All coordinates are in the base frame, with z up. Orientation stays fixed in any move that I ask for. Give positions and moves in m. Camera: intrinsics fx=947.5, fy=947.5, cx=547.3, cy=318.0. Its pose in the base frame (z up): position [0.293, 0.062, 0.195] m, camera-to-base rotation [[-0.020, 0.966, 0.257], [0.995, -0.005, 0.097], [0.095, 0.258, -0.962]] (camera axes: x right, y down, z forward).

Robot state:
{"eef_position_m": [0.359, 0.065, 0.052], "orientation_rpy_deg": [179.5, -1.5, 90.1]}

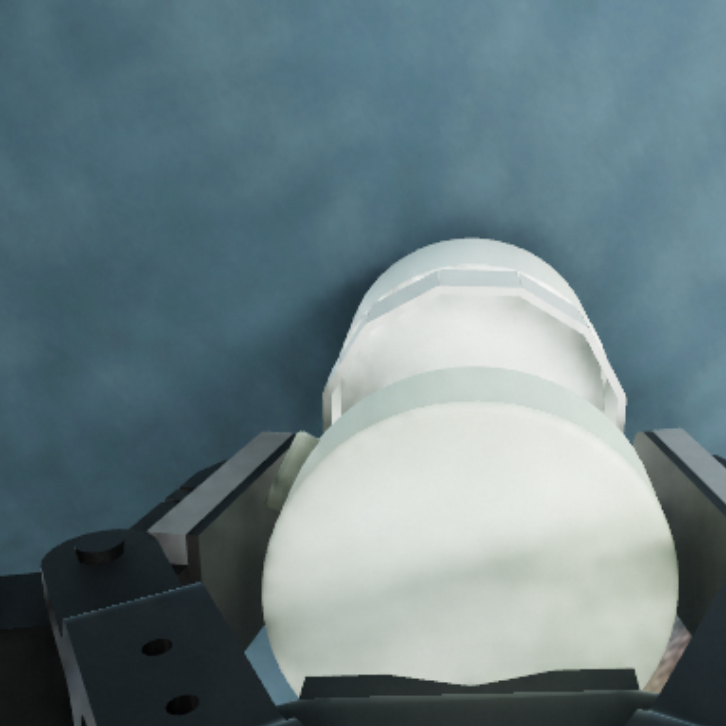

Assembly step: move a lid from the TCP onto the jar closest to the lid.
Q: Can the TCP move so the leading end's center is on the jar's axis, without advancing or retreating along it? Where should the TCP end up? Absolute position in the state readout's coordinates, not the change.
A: [0.352, 0.066, 0.052]
